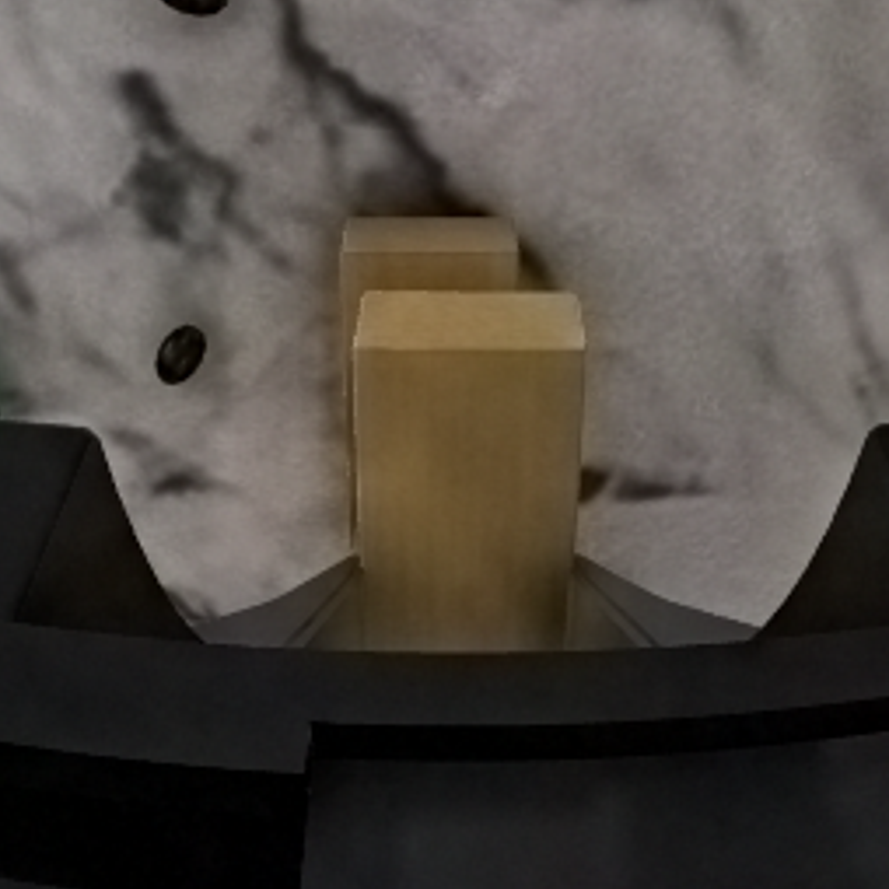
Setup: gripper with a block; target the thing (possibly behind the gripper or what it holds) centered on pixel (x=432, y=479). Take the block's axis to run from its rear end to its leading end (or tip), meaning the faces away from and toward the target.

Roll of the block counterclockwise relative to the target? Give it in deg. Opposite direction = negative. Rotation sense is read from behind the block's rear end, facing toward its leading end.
-1
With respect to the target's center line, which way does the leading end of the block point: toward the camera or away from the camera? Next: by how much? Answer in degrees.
Toward, 3°
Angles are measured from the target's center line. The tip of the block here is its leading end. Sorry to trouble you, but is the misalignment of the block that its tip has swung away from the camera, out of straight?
No
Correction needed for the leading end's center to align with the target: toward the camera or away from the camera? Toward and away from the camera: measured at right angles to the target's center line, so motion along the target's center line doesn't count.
Away
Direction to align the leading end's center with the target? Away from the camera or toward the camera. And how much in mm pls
Away, 5.5 mm
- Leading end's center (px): (466, 541)
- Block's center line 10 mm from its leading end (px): (466, 588)
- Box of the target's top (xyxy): [336, 248, 522, 665]
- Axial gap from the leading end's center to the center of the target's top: 25.1 mm
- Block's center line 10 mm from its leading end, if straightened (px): (468, 585)
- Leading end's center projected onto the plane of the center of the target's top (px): (464, 447)
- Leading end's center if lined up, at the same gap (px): (430, 574)
